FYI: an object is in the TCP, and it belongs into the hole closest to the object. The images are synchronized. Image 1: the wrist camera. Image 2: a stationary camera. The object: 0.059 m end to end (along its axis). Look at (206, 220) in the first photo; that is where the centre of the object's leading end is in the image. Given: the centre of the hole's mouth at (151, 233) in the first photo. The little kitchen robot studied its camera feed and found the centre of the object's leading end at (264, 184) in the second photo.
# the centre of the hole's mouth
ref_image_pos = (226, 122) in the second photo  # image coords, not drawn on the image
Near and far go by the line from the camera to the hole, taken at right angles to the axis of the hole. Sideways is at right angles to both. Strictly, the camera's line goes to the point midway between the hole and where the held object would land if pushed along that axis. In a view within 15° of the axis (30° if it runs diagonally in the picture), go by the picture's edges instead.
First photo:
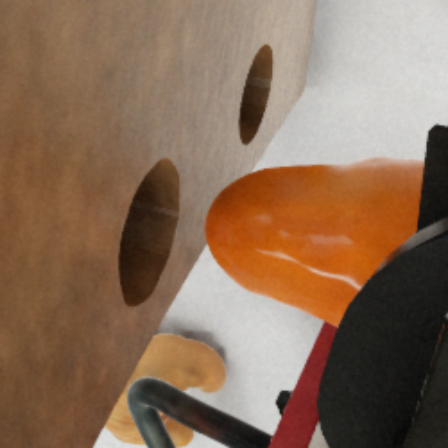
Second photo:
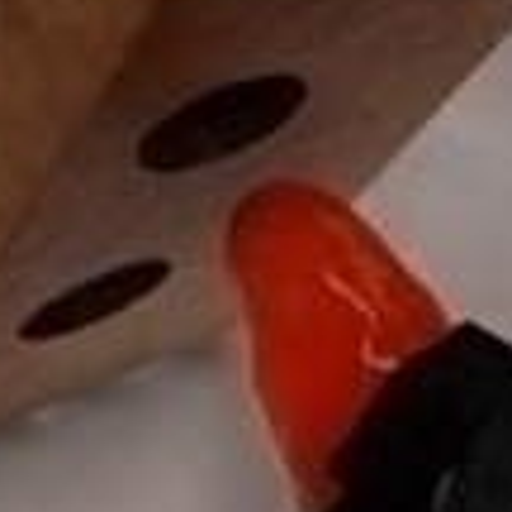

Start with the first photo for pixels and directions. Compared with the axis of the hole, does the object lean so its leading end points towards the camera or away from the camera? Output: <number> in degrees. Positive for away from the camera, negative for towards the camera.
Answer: -9
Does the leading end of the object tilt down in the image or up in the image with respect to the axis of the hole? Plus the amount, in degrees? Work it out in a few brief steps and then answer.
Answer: Leading end at (206, 220)
20 mm back along its center line: (359, 246)
If it were straight, that would be at (358, 256)
The difference has a component of 10.7 px up in the image
At about 7.94 px/mm, that's 10.7 / 7.94 = 1.3 mm
Its back end leans asin(1.3 / 20) = 4° that way, so its leading end points down in the image
=> 4 degrees down
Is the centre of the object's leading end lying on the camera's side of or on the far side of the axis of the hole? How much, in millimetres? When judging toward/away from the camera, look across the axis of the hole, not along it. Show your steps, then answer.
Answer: The first photo: leading end at (206, 220), hole at (151, 233)
The second photo: leading end at (264, 184), hole at (226, 122)
Let g be the gap along the axis, d the offset away from the first photo's camera, and s the offset downward in the first photo
s ≈ -3.3 mm
In the first photo it looks 6.5 mm out along the axis: 0.93 g + 0.36 d + 0.01 s = 6.5
In the second photo it looks -0.6 mm across the axis (right is positive): -0.97 d - 0.25 s = -0.6
Solving: g = 6.5 mm, d = 1.5 mm
=> 1.5 mm to the far side
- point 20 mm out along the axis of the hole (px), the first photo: (300, 271)
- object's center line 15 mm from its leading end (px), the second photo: (332, 308)
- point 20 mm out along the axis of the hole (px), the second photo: (342, 279)
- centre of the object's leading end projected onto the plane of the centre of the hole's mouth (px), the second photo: (228, 135)
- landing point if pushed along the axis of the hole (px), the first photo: (161, 208)
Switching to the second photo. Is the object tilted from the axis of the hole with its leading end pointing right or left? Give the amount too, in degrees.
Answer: 8 degrees right
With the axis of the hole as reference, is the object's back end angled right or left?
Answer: left
